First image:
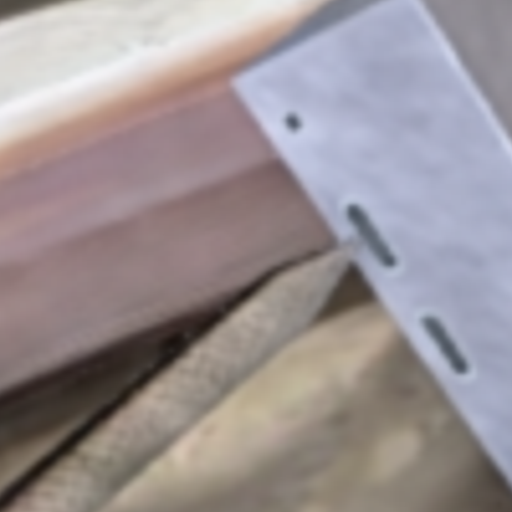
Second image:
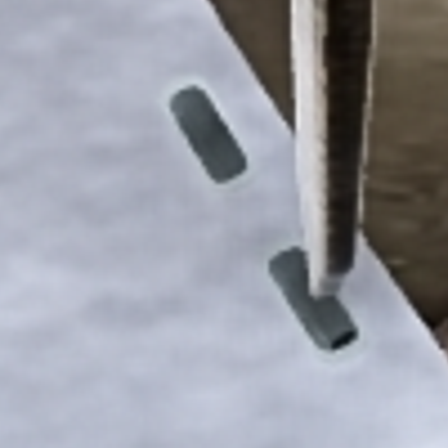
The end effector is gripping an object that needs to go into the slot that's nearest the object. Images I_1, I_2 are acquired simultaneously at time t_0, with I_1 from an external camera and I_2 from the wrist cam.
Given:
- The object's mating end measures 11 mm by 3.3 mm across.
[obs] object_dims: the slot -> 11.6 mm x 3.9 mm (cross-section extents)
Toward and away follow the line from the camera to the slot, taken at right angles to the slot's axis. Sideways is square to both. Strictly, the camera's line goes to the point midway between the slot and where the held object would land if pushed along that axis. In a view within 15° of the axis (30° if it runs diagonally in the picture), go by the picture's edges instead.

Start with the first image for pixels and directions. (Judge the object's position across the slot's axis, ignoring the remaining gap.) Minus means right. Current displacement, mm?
1.1 mm

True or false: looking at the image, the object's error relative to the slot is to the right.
False

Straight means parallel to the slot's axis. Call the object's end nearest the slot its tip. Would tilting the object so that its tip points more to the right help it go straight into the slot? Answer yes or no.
no

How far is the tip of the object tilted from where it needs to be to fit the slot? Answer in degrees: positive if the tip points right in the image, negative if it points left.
+6°

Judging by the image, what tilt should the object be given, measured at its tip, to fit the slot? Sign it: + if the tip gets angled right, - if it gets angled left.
-6°

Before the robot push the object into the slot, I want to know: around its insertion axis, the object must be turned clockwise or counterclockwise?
Counterclockwise

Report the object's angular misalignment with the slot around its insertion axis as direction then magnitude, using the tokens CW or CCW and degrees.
CW 15

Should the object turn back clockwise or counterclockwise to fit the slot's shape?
counterclockwise

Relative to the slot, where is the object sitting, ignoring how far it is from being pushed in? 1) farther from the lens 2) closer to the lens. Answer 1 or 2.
1

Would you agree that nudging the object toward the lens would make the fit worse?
No

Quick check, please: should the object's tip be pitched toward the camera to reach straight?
No
